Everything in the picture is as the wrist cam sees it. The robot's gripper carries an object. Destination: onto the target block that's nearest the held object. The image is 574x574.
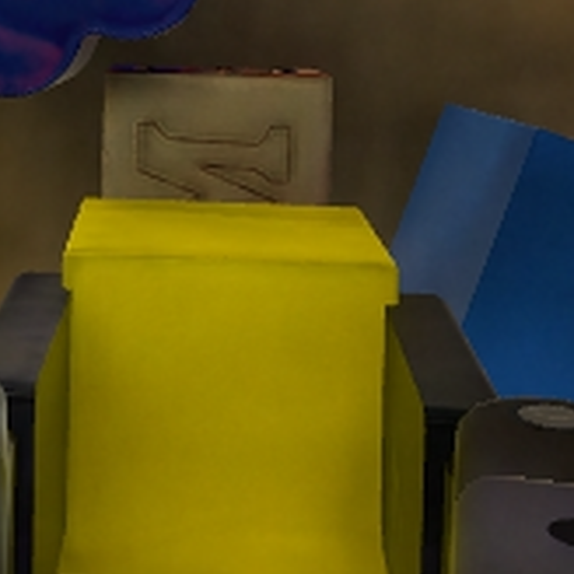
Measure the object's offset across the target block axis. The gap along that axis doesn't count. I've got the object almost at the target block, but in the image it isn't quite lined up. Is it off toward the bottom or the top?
bottom

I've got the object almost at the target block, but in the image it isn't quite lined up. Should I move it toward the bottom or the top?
top

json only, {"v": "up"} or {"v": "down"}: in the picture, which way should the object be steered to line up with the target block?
{"v": "up"}

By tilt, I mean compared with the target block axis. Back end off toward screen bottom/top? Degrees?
Toward screen bottom, 4°

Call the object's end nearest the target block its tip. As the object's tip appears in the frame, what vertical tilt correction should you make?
Tip tilted down

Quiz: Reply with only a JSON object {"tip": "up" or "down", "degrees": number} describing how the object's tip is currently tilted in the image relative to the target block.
{"tip": "up", "degrees": 4}

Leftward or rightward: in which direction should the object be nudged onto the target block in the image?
Rightward
